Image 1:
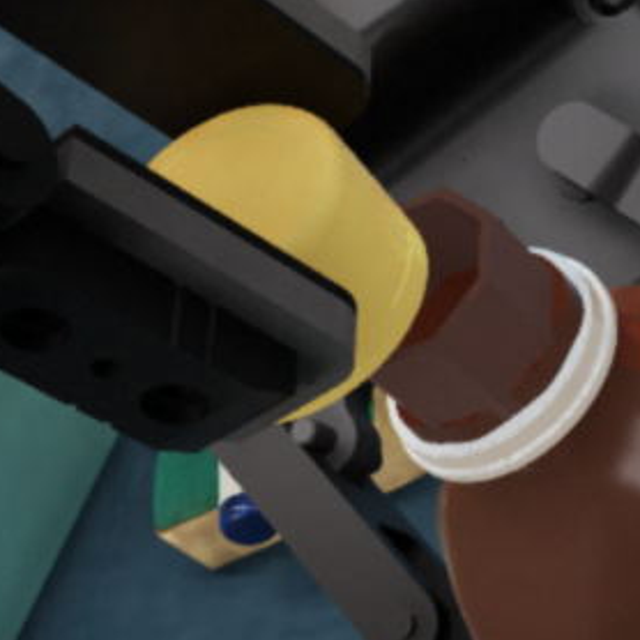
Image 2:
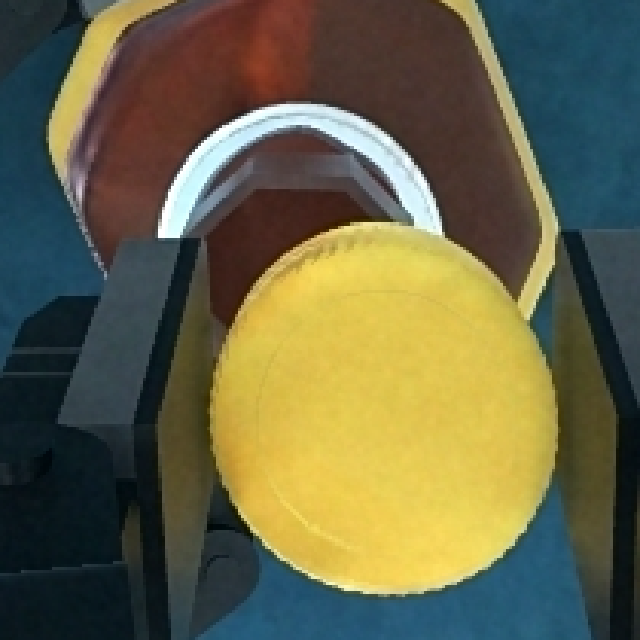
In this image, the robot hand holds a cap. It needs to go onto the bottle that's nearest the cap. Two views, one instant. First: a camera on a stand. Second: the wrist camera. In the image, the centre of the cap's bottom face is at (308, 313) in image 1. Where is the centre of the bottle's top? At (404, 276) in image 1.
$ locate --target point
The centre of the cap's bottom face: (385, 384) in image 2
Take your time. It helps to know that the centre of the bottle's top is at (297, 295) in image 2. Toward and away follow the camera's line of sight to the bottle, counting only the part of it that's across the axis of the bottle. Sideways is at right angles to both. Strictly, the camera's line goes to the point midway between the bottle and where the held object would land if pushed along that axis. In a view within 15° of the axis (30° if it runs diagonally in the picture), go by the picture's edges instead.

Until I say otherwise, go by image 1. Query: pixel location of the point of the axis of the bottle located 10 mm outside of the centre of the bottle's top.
(352, 229)
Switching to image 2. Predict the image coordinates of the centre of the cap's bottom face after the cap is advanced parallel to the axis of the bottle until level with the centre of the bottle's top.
(383, 360)
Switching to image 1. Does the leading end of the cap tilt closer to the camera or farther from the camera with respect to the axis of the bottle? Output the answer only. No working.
farther
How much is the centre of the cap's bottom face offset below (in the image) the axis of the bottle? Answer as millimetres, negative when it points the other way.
+10.0
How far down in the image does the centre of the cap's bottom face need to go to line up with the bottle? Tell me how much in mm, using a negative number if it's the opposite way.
-10.0
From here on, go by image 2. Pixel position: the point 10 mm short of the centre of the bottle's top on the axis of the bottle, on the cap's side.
(294, 320)
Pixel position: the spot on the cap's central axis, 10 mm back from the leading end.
(388, 402)
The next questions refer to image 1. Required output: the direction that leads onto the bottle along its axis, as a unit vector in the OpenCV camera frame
[0.51, 0.57, 0.64]
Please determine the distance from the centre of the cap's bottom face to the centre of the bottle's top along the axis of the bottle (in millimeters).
8.7
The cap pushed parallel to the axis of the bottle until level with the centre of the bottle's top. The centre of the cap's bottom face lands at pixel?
(355, 352)
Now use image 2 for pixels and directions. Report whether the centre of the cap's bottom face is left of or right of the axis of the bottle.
right
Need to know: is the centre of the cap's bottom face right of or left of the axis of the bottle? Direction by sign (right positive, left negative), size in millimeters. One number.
+8.2
